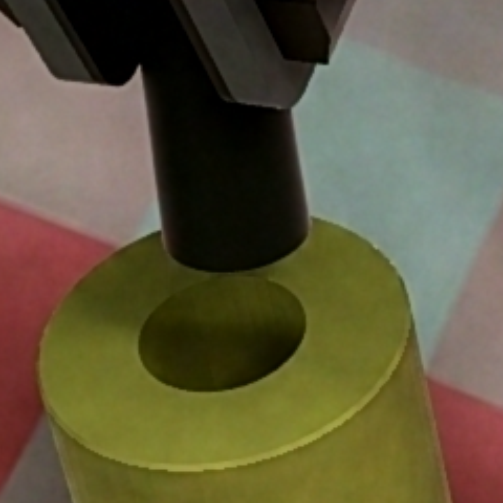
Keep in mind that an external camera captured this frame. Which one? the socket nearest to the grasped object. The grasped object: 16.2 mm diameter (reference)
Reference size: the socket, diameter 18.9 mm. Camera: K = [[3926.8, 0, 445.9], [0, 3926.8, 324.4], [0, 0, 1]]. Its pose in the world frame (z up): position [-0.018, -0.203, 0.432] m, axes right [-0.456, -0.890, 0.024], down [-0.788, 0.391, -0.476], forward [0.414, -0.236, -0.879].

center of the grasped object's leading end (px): x=237, y=236
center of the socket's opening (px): x=222, y=333
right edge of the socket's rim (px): x=305, y=312
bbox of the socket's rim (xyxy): [138, 276, 306, 392]
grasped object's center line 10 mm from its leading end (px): x=225, y=156
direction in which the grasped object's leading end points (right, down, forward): [0.10, 0.85, 0.52]
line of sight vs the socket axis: 49.2°
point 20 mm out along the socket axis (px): x=187, y=196
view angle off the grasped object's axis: 60.3°
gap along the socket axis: 12.8 mm
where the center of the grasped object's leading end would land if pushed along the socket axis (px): x=258, y=322
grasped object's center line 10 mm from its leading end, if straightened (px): x=220, y=166
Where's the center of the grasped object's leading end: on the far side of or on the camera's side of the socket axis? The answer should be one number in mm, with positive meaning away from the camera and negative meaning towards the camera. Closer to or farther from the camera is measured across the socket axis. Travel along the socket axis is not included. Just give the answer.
0.3
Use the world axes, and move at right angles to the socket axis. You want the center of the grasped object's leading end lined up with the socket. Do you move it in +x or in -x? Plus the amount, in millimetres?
0.7 mm +x
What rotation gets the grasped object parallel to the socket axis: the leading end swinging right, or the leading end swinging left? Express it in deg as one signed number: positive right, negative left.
4.5
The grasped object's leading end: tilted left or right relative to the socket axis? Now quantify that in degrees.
4.5° left
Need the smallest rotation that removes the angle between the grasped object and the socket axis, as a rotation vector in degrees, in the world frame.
[-6, -8, 3]
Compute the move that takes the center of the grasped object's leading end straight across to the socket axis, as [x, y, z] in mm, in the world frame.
[0.7, 4.2, -0.3]
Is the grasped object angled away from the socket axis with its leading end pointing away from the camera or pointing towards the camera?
towards
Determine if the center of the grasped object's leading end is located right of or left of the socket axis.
right
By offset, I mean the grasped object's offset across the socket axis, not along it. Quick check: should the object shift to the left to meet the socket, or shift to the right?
It should shift to the left.
